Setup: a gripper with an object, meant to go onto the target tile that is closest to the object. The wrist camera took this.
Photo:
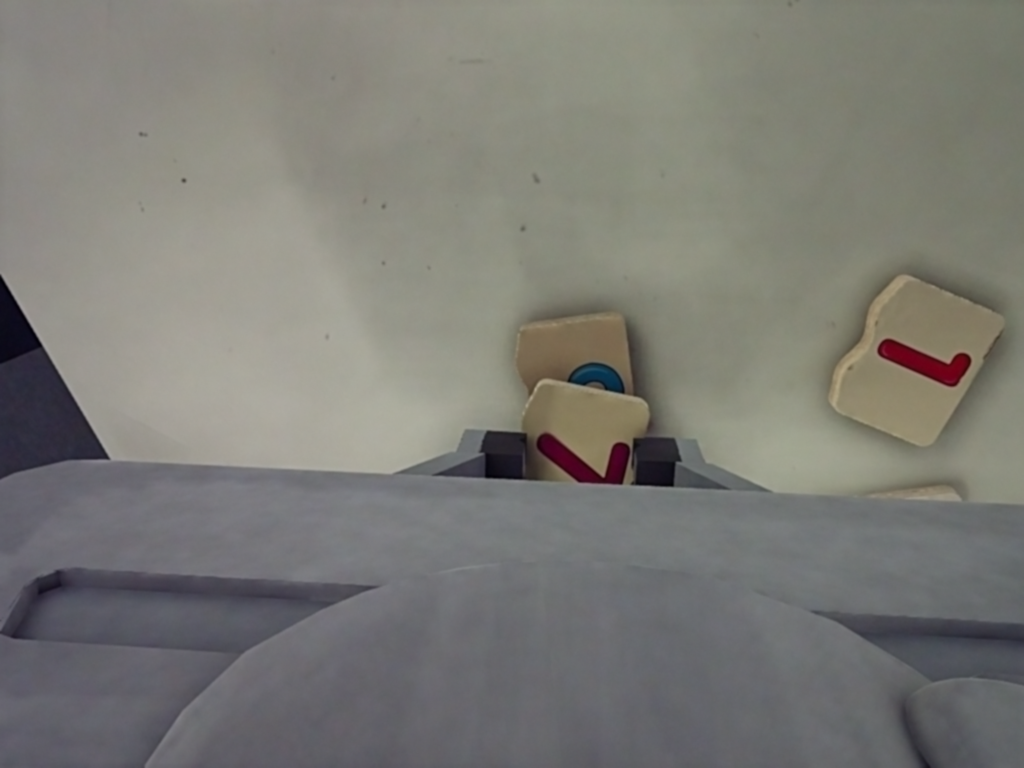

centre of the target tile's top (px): (576, 391)
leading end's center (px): (574, 459)
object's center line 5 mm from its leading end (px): (574, 465)
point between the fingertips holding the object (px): (578, 461)
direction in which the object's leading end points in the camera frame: [0.08, -0.20, 0.98]
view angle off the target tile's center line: 19°
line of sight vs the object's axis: 17°
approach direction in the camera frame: [0.09, -0.31, 0.95]
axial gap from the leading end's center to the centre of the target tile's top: 14.9 mm
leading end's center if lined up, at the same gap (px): (575, 412)
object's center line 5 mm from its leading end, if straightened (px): (574, 468)
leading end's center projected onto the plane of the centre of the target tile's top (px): (575, 436)

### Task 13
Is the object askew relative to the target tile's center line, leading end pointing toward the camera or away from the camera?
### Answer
away

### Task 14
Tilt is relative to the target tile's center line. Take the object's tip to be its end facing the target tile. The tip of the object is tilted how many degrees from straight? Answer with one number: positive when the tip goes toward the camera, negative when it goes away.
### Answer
-6°

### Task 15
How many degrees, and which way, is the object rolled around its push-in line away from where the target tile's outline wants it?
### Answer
20° clockwise.

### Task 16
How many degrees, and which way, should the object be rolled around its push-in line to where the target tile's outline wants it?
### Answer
20° counterclockwise.

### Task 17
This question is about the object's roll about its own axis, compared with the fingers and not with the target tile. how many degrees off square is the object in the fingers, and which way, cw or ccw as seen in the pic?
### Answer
10° cw

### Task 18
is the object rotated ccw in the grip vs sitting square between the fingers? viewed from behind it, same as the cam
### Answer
no

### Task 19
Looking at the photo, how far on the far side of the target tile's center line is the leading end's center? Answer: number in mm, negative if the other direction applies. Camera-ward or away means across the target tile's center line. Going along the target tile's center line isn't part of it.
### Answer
+11.8

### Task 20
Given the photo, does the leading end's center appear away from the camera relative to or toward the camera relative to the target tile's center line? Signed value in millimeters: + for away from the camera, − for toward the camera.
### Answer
+11.8
